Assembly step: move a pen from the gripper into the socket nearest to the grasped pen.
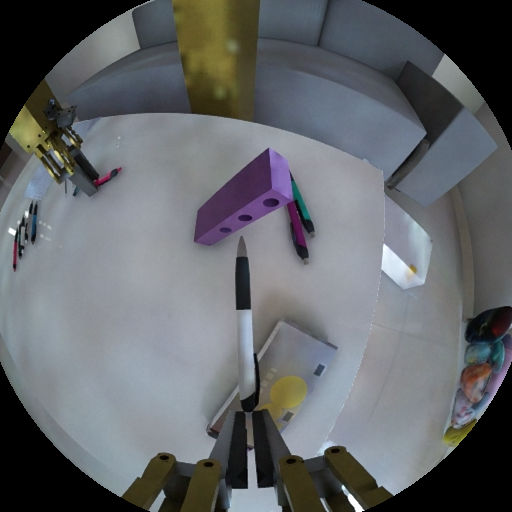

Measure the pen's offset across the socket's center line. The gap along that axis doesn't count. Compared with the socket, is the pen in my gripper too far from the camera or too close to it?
It's too close to the camera.

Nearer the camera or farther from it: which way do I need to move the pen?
Farther from it.

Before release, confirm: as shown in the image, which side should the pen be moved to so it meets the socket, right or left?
Right

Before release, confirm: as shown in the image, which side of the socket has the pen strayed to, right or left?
Left

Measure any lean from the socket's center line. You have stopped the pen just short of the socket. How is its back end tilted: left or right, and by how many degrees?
Right, 2°

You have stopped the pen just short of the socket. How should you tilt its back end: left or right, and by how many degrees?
Left, 2°

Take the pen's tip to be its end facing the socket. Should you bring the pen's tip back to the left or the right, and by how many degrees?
The right, 2°
